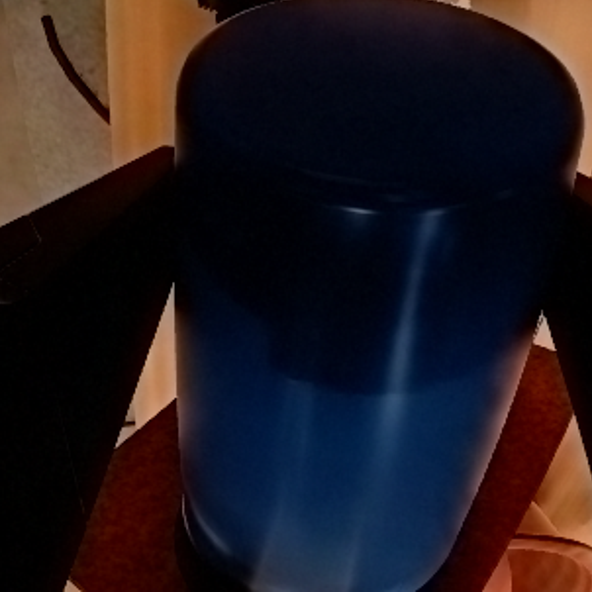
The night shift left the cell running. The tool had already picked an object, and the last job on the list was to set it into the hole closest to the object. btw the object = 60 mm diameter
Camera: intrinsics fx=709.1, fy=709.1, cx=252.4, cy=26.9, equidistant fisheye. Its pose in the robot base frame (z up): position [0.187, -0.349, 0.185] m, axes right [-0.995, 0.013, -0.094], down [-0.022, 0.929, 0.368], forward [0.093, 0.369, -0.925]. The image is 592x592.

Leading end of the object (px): [323, 496]
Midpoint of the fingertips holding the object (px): [356, 189]
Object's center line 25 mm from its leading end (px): [334, 438]
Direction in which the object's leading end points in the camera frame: [-0.01, 0.91, 0.42]
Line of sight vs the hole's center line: 27.8 deg
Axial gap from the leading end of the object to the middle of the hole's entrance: 16.8 mm
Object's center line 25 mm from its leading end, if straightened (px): [330, 432]
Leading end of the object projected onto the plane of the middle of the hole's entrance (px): [319, 530]

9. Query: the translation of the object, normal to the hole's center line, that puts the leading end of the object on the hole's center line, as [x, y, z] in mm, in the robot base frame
[2.8, 0.0, 0.1]

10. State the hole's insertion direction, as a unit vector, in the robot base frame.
[0.00, 1.00, 0.00]

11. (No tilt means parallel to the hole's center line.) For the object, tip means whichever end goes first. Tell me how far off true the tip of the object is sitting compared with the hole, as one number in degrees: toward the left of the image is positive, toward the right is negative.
1.6°

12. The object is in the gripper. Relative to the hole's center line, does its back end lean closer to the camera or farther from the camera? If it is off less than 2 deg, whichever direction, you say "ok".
Closer

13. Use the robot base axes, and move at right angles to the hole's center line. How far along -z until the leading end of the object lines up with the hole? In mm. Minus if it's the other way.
-0.1
